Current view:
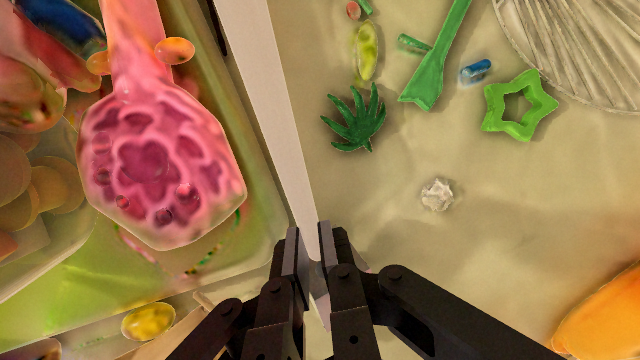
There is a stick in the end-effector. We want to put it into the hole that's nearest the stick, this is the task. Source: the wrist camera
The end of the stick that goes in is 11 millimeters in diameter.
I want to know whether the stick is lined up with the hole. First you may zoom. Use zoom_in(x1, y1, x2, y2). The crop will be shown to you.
zoom_in(280, 190, 380, 290)
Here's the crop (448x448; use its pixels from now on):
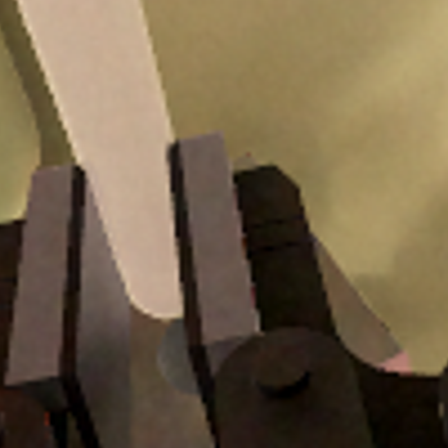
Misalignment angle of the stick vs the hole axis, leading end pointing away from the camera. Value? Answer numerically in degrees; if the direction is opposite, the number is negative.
-12
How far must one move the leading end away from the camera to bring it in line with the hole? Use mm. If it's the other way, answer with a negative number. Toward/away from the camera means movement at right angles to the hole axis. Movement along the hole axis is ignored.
+1.9
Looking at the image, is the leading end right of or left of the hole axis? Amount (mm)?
2.4 mm left
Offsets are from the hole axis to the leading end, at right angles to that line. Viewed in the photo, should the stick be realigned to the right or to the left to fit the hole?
Right
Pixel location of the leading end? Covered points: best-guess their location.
[175, 306]
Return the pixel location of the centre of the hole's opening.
[208, 349]
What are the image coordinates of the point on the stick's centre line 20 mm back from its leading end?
[136, 178]
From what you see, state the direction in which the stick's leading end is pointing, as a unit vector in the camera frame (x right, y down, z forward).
[0.23, 0.87, 0.44]
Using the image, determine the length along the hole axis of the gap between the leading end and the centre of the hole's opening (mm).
13.3
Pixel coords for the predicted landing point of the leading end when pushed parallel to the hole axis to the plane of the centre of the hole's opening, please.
[194, 367]
